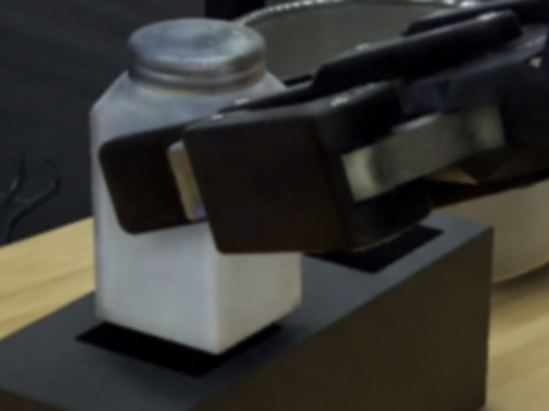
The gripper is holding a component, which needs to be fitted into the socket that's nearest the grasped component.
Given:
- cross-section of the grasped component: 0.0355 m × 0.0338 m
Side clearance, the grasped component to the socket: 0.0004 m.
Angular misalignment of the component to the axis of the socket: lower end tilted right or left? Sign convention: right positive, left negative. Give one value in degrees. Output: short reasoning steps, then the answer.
Lower end at (198, 312)
50 mm back along its center line: (197, 109)
If it were straight, that would be at (198, 109)
The difference has a component of 1.3 px left
At about 4.46 px/mm, that's 1.3 / 4.46 = 0.3 mm
Its back end leans asin(0.3 / 50) = 0° that way
Final answer: 0
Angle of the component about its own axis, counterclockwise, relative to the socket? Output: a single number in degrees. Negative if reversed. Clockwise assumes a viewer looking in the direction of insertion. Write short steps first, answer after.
Across its lower end, its midline runs from (138, 294) to (261, 330)
Matched to the socket, that would run from (138, 294) to (261, 330)
So it's rolled about 0°
Final answer: 0
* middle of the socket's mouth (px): (179, 332)
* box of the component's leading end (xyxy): [93, 271, 302, 356]
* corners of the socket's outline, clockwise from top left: (72, 338), (162, 290), (286, 326), (198, 378)
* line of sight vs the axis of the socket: 65 deg
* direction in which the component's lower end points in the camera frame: [-0.03, 0.91, 0.41]
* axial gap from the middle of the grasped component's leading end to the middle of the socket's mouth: 4.6 mm
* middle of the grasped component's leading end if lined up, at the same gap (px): (179, 314)
